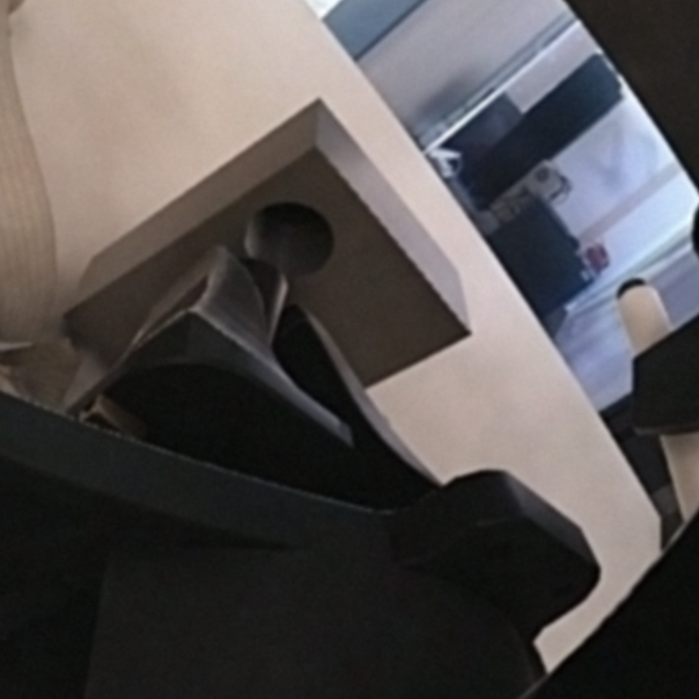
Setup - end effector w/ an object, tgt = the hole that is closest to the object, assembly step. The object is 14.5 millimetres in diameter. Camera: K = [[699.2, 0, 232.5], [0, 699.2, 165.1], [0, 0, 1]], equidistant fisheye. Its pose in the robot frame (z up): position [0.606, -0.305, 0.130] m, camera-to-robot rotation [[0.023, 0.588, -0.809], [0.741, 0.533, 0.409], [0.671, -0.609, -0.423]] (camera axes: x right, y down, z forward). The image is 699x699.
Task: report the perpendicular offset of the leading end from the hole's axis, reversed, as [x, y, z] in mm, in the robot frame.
[-0.2, -0.9, 11.3]
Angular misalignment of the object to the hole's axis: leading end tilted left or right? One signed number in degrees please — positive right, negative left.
5
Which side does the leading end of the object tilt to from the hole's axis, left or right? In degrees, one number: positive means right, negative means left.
5
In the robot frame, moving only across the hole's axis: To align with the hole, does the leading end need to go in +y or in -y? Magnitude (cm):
0.1 cm -y
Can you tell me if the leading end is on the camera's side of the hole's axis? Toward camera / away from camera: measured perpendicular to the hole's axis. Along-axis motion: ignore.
No
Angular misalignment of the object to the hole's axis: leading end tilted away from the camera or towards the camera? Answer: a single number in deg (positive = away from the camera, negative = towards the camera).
-7
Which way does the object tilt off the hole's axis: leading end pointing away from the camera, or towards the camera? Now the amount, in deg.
7° towards
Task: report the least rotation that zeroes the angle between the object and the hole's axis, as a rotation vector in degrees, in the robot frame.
[-2, -8, 0]
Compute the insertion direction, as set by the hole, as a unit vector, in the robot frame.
[-0.98, 0.21, 0.00]
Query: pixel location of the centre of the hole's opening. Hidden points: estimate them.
[289, 241]
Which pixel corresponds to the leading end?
[254, 282]
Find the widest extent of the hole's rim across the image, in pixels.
90
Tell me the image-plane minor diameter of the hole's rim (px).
74
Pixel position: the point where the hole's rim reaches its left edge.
[244, 234]
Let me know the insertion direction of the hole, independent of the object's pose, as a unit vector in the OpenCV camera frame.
[0.14, -0.46, 0.88]
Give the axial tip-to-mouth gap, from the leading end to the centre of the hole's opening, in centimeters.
0.4
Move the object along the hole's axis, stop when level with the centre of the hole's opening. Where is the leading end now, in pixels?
[255, 272]
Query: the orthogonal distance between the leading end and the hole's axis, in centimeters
1.1
